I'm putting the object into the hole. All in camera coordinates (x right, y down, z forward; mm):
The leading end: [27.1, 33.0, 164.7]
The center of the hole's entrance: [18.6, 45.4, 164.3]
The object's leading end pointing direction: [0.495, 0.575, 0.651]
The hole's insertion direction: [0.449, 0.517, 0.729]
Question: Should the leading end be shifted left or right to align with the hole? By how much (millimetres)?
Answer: Left, 10.7 mm
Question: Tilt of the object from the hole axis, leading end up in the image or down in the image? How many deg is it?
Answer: Down, 5°
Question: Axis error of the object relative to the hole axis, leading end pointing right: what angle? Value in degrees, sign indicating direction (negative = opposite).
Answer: 3
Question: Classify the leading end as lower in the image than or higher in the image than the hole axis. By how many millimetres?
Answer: Higher, 10.3 mm
